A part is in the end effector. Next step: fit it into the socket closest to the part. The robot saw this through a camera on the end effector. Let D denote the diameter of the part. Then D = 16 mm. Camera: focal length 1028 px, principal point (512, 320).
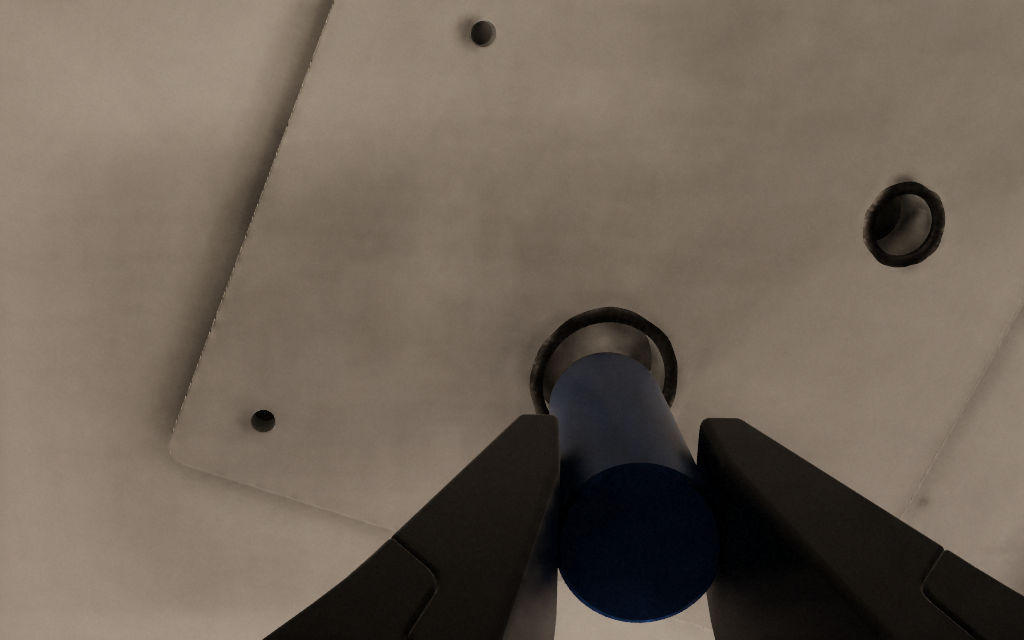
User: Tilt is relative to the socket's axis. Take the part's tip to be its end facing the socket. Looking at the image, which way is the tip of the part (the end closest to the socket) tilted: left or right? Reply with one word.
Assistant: right
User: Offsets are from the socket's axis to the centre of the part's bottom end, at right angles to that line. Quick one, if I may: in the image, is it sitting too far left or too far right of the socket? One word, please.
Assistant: left
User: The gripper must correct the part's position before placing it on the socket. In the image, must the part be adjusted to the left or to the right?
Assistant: To the right
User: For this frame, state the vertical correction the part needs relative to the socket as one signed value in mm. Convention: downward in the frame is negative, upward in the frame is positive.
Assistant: +1 mm
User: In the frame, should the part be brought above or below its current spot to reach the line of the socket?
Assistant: Above
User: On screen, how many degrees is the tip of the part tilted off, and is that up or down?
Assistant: 7.0°, down
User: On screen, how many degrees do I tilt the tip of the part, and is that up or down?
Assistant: 7.0°, up
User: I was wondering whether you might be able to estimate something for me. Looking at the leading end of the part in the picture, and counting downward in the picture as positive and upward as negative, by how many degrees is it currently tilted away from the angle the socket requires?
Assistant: +7.0°
